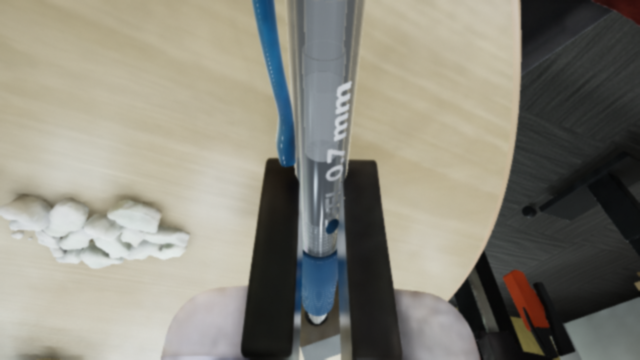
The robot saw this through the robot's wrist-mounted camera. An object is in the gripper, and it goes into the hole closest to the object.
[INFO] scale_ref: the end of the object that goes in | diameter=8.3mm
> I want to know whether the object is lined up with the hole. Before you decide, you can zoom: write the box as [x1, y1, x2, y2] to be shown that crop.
[260, 250, 360, 350]
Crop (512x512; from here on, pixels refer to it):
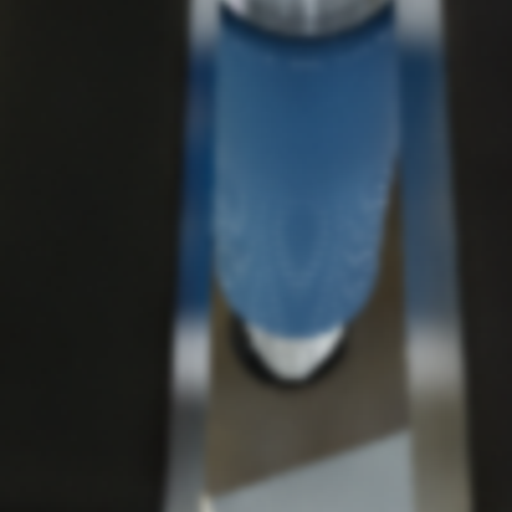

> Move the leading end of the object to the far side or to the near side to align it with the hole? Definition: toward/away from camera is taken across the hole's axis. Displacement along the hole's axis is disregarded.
far side

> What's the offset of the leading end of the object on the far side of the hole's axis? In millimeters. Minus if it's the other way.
-3.2

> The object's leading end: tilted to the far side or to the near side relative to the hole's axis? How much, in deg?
far side, 0.7°

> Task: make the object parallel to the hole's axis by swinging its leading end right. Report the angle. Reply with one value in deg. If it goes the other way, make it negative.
3.3

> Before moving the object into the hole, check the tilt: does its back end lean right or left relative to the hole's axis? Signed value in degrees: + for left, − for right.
-3.3

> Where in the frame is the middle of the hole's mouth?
(288, 323)

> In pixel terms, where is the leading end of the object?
(293, 353)

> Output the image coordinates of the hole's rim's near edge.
(299, 386)

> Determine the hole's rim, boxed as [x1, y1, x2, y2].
[228, 263, 349, 387]

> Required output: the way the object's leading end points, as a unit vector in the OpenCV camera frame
[-0.01, 0.66, 0.75]

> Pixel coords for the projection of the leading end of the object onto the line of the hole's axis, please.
(286, 311)

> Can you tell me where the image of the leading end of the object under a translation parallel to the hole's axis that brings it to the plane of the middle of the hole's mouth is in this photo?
(295, 365)
